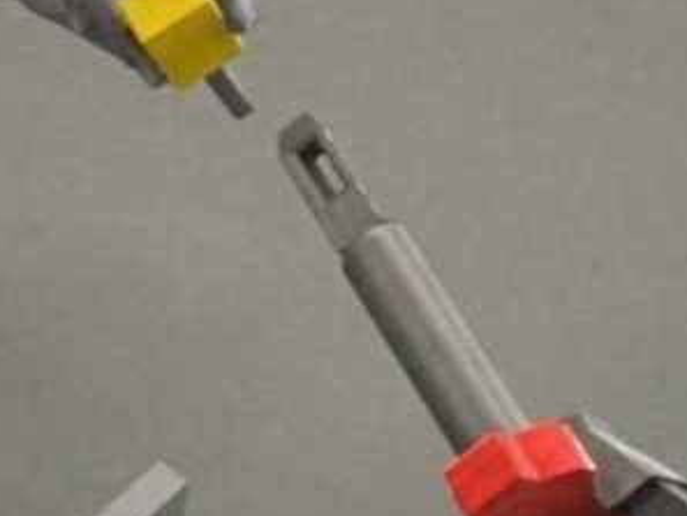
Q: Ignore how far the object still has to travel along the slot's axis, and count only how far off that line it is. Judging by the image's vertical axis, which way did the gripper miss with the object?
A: Up
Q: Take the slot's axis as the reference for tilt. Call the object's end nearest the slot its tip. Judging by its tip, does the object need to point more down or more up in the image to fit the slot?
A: up
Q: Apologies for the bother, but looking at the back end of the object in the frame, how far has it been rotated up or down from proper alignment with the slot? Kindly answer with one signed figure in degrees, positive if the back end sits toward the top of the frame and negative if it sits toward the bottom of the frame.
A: +13°
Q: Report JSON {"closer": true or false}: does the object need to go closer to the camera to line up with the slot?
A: {"closer": true}
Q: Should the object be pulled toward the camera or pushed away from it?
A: pulled
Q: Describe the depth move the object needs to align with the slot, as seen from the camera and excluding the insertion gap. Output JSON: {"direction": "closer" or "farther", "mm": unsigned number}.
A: {"direction": "closer", "mm": 7.7}
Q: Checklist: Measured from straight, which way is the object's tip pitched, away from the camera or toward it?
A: The tip is pitched 9° away from the camera.
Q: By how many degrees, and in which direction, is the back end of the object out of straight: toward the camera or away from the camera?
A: 9°, toward the camera
